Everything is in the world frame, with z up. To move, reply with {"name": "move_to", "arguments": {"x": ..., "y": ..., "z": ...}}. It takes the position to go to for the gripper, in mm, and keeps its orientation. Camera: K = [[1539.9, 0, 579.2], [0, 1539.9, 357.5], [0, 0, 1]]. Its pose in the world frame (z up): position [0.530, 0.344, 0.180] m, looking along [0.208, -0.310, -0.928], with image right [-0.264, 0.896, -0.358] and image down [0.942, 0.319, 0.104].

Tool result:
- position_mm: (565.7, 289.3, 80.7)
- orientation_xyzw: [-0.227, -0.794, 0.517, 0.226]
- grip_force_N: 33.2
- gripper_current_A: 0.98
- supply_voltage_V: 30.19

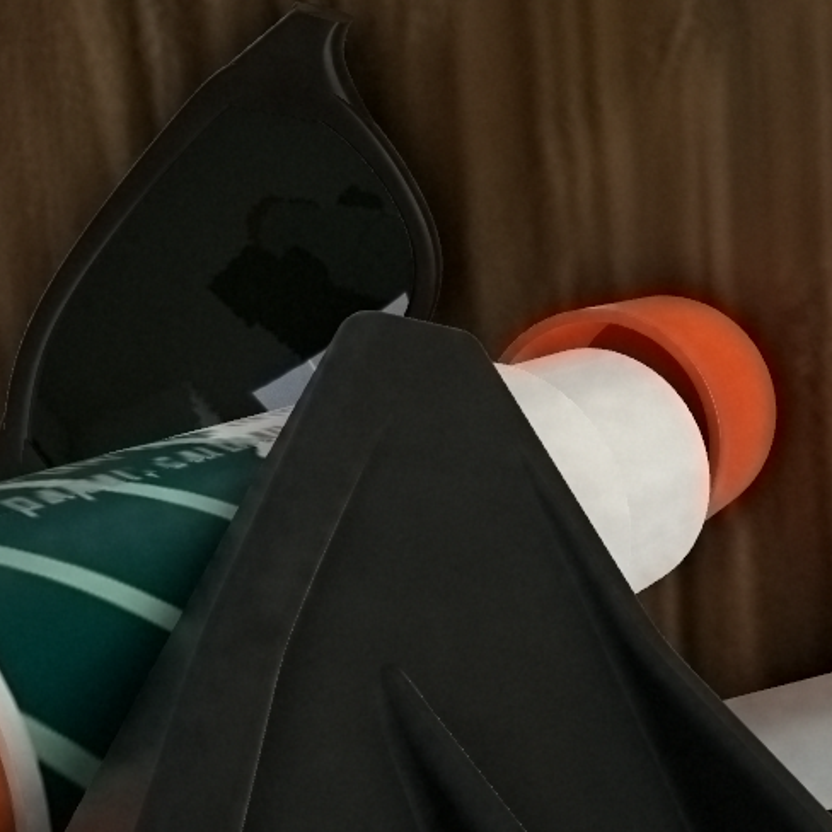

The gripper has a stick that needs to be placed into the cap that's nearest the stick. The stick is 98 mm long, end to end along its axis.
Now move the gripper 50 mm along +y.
{"name": "move_to", "arguments": {"x": 565.7, "y": 339.3, "z": 80.7}}
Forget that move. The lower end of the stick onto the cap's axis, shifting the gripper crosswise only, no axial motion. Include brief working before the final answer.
Now at (565.7, 289.3, 80.7)
Move by (0.0, -4.1, 0.0)
x: 565.7 + 0.0 = 565.7
y: 289.3 - 4.1 = 285.2
z: 80.7 + 0.0 = 80.7
So: {"name": "move_to", "arguments": {"x": 565.7, "y": 285.2, "z": 80.7}}
